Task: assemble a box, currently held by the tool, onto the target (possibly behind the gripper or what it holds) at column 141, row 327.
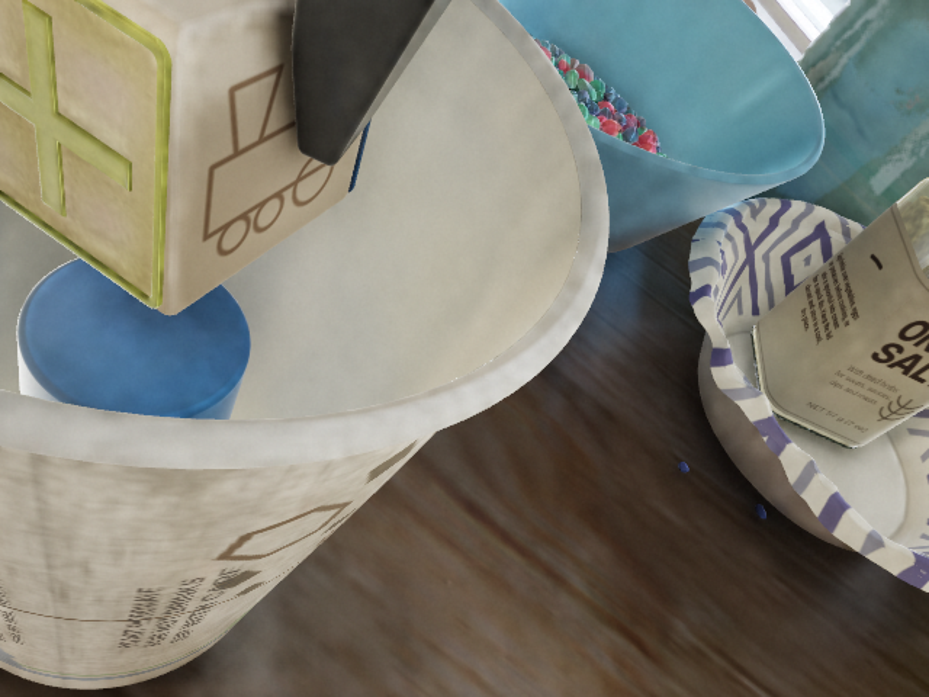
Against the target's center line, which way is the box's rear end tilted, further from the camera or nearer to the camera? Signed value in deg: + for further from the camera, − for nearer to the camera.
2
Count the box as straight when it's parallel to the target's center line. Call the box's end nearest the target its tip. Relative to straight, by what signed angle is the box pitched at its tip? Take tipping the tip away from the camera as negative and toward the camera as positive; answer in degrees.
+2°
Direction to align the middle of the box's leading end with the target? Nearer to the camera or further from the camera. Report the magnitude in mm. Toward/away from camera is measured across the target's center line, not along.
Nearer, 1.7 mm
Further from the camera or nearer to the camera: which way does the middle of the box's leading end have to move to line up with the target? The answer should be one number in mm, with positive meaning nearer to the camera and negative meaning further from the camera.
1.7
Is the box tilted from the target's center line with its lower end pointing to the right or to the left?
Right
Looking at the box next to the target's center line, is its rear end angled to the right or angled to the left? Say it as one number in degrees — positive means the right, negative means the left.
-6
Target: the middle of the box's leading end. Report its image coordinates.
(170,186)
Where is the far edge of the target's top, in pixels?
(153,247)
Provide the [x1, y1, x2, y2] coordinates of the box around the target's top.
[16, 246, 250, 422]
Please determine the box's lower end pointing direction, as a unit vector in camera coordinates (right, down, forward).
[-0.30, 0.62, 0.73]
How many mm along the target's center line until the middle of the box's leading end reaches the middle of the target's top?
24.9 mm
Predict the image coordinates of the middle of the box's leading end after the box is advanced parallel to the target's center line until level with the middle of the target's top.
(149,318)
